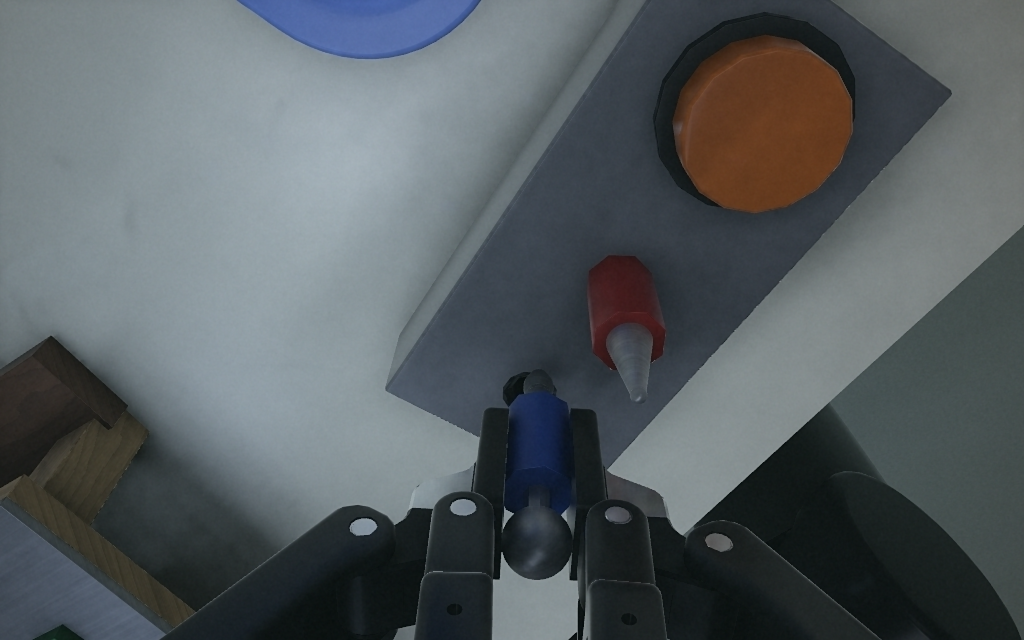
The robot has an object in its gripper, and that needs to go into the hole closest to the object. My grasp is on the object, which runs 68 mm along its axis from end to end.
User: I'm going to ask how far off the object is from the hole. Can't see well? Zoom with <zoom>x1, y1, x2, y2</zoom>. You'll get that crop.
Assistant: <zoom>450, 310, 620, 480</zoom>
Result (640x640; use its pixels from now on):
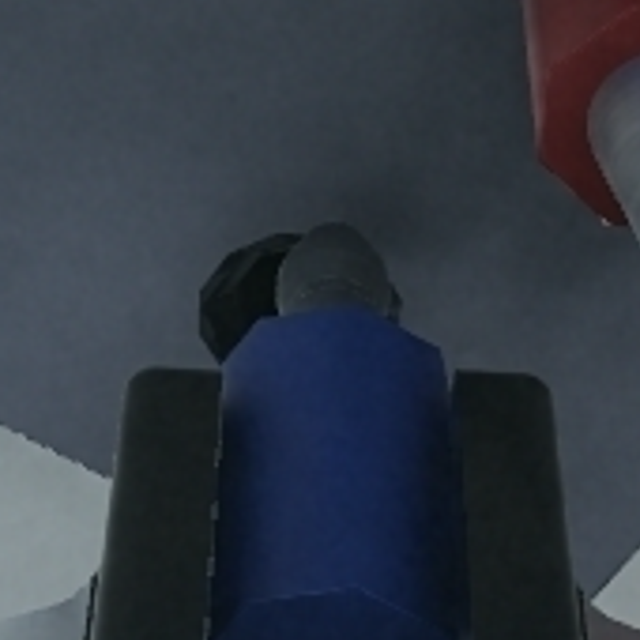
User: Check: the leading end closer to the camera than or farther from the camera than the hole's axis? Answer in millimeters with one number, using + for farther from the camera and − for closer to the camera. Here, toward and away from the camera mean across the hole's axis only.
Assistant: -8.5
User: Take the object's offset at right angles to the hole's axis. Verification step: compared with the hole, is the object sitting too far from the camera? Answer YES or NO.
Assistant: NO
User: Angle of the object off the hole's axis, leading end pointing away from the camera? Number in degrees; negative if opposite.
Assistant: 0
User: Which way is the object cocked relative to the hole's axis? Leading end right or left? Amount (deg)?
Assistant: 0 degrees
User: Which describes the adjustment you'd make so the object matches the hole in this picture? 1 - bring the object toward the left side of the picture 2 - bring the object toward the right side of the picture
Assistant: 1
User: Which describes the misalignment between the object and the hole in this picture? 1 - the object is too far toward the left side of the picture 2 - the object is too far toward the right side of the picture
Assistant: 2
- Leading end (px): (333, 248)
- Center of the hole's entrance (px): (299, 316)
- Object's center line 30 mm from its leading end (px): (330, 520)
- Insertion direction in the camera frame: [0.03, -0.52, 0.85]
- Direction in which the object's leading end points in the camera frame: [0.03, -0.52, 0.86]
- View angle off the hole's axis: 37 degrees
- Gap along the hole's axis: 3.2 mm
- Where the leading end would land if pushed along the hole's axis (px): (333, 223)
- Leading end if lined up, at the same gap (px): (299, 342)
